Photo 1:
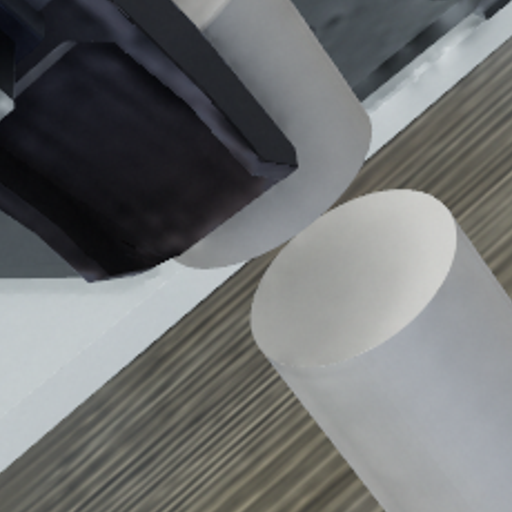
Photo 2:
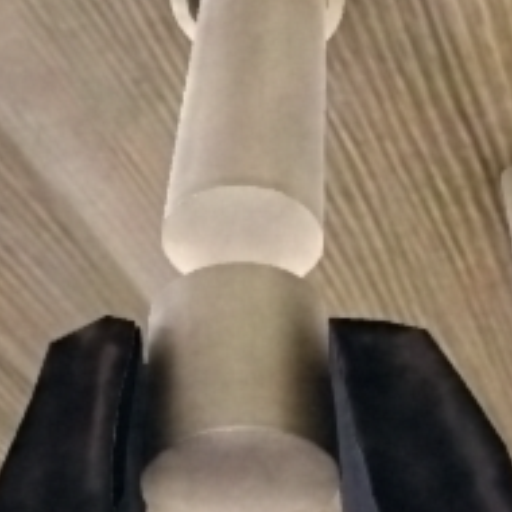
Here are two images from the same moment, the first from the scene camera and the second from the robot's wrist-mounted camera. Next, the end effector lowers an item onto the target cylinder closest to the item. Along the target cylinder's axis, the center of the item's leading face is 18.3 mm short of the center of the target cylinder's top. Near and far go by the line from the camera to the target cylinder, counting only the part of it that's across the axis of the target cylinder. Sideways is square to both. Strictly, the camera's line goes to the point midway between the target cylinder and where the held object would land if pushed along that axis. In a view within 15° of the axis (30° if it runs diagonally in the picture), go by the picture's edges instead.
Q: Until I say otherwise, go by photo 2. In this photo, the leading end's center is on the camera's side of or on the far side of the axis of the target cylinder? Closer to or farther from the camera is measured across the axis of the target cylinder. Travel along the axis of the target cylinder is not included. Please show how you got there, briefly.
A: Photo 2: leading end at (238, 320), target cylinder at (242, 241)
Photo 1: leading end at (266, 181), target cylinder at (351, 276)
Let g be the gap along the axis, d the offset away from photo 2's camera, and s the offset to the right in photo 2
s ≈ 0.3 mm
In photo 2 it looks 12.7 mm out along the axis: 0.76 g + 0.65 d = 12.7
In photo 1 it looks -1.6 mm across the axis (right is positive): 0.94 d + 0.34 s = -1.6
Solving: g = 18.3 mm, d = -1.8 mm
So: Camera's side
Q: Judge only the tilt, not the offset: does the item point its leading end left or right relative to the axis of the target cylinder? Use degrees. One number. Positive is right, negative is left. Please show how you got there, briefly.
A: Leading end at (238, 320)
20 mm back along its center line: (240, 430)
If it were straight, that would be at (230, 431)
The difference has a component of 10.2 px right
At about 6.73 px/mm, that's 10.2 / 6.73 = 1.5 mm
Its tail end leans asin(1.5 / 20) = 4° that way, so its leading end points left
So: -4
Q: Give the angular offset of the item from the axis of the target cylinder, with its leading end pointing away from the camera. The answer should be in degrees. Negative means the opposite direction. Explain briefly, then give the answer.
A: If it were straight, the item would be seen about 54° from end-on
It's seen about 53° from end-on
Its tail end leans 54 - 53 = 1° towards the camera, so its leading end points away from the camera
So: 1
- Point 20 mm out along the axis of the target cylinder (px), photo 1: (272, 167)
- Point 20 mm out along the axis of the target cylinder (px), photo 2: (235, 336)
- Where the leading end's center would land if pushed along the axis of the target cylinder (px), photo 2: (245, 235)
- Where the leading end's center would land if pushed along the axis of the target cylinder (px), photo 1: (338, 280)
